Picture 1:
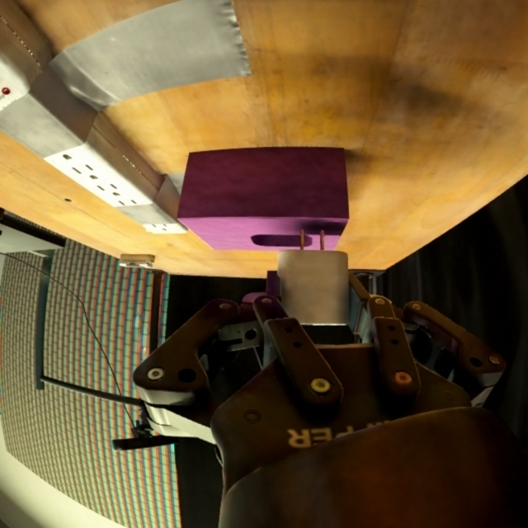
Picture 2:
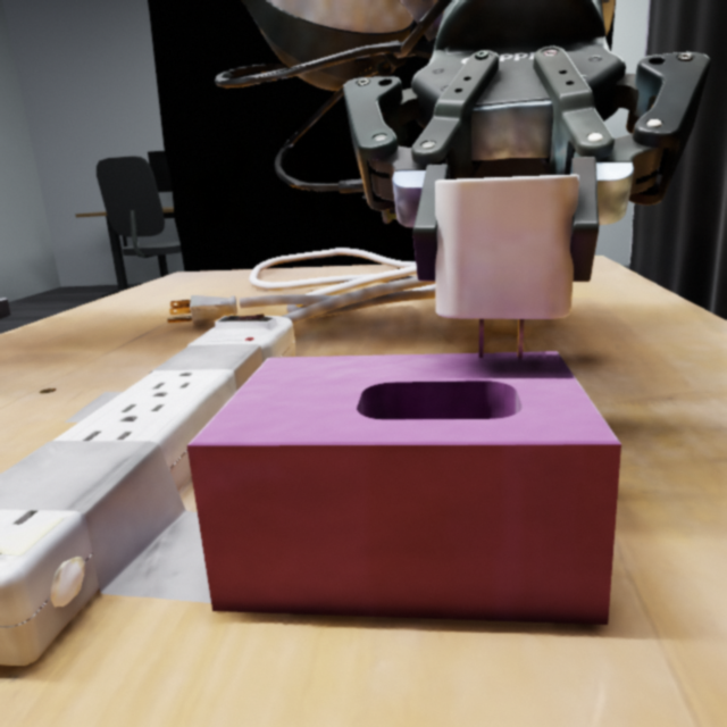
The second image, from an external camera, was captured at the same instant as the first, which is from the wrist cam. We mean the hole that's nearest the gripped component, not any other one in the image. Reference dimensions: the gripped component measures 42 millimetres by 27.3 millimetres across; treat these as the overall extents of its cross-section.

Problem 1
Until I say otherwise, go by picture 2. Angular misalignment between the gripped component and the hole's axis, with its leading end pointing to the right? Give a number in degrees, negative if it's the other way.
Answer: -1
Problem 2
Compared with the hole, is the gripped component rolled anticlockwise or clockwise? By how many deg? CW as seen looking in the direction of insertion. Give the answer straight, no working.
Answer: clockwise, 5°
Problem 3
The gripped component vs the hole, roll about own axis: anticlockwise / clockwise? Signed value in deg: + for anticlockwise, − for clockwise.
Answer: -5
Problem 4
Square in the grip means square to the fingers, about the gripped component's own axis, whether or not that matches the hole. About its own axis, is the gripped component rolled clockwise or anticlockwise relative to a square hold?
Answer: anticlockwise
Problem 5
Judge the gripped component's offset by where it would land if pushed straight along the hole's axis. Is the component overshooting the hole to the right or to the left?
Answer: right
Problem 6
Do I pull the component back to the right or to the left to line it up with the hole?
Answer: left
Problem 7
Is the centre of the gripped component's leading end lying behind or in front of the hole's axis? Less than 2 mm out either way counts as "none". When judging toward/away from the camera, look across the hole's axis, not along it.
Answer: behind
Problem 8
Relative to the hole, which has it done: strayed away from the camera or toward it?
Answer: away
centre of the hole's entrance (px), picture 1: [282, 241]
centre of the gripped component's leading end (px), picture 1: [311, 230]
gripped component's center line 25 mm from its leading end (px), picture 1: [312, 269]
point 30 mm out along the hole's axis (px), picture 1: [280, 280]
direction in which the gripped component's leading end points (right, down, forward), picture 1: [0.04, -0.98, 0.20]
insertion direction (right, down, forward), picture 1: [0.05, -0.98, 0.20]
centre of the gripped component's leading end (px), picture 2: [500, 357]
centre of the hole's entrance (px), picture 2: [438, 398]
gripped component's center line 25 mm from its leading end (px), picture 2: [502, 282]
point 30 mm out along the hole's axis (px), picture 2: [435, 296]
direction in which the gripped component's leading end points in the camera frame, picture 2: [0.04, 0.96, 0.29]
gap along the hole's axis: 2.4 mm
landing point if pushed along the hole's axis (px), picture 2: [500, 363]
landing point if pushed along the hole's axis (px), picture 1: [311, 226]
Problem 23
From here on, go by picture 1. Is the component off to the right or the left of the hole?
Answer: It's off to the right.
